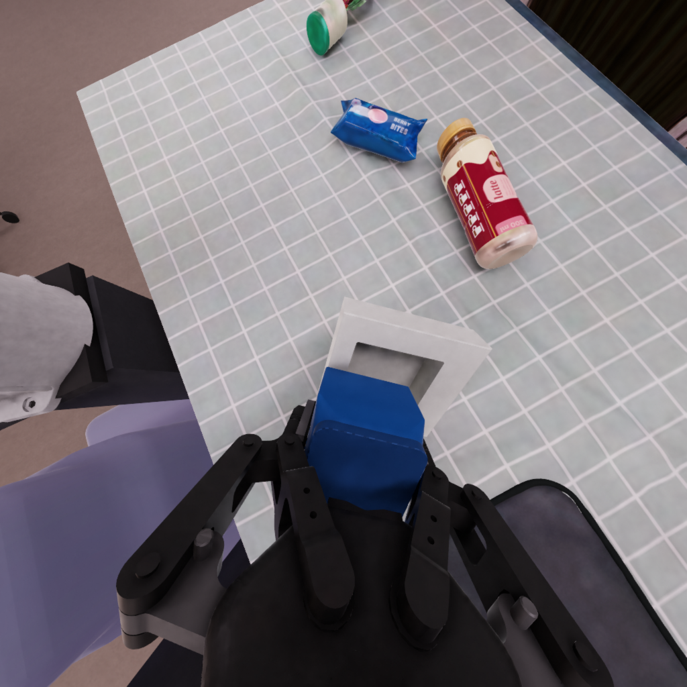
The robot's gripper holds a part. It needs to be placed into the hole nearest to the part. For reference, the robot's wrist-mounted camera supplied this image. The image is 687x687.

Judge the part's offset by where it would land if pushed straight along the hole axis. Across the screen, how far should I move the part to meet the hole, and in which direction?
24 mm to the right
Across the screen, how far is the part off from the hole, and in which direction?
24 mm to the left
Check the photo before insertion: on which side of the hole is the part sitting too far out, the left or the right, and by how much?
The left, 24 mm
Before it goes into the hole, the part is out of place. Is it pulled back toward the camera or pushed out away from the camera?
Pushed out
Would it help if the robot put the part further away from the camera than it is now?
No
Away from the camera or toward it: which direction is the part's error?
Away from the camera.
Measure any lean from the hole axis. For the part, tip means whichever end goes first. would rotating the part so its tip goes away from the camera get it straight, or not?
no
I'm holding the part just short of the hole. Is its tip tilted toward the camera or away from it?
Away from the camera.
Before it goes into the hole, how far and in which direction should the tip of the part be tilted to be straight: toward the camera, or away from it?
14.8° toward the camera
